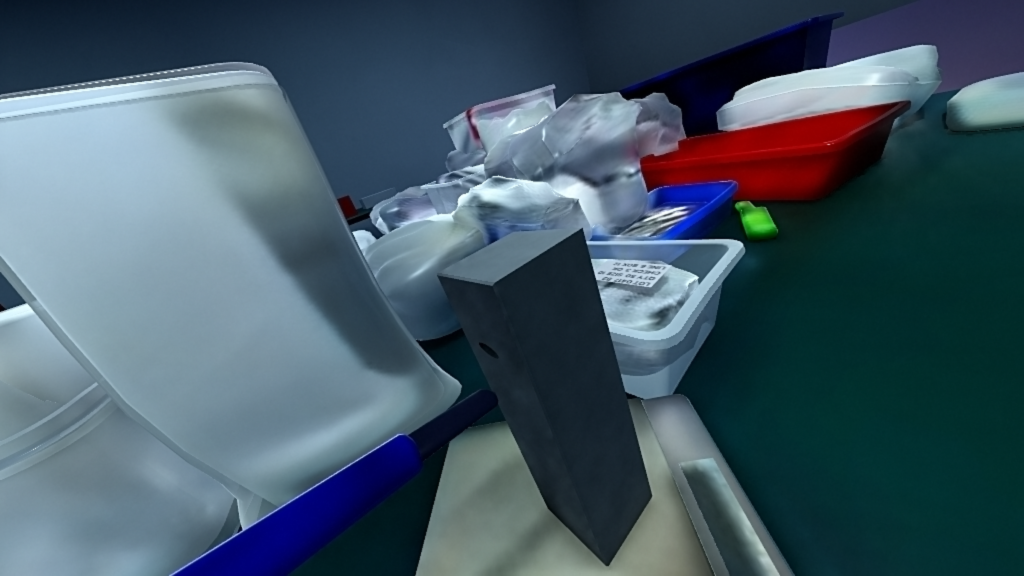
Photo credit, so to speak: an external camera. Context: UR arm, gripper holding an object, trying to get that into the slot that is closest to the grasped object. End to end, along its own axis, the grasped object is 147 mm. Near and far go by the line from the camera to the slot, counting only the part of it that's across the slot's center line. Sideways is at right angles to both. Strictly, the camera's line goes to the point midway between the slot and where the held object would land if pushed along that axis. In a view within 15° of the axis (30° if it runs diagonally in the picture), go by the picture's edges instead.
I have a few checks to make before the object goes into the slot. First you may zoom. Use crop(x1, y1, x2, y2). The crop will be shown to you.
crop(360, 290, 610, 540)
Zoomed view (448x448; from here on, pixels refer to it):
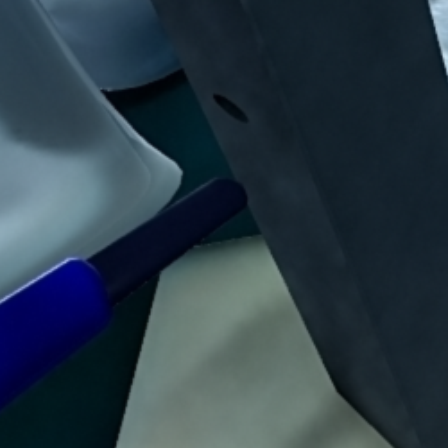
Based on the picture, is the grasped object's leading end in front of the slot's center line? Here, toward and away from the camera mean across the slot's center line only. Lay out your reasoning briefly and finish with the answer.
Leading end at (242, 183), slot at (230, 108)
Gap along the axis ≈ 6.8 mm
Pushed straight in, it lands at (281, 150)
Its miss has a component of 15.1 px toward the viewer
Scale that way ≈ 2.44 px/mm
Offset = 15.1 / 2.44 = 6.2 mm
Answer: yes
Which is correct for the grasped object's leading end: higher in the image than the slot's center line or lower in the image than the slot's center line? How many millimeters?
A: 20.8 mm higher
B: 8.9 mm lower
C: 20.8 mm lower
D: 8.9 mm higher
B
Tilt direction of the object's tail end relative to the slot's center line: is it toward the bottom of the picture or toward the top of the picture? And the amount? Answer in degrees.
6 degrees up
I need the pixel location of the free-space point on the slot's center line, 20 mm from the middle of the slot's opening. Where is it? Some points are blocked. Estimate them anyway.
(109, 199)
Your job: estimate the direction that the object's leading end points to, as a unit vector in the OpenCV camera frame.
[0.76, -0.36, 0.54]
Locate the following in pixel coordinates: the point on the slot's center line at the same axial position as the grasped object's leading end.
(192, 136)
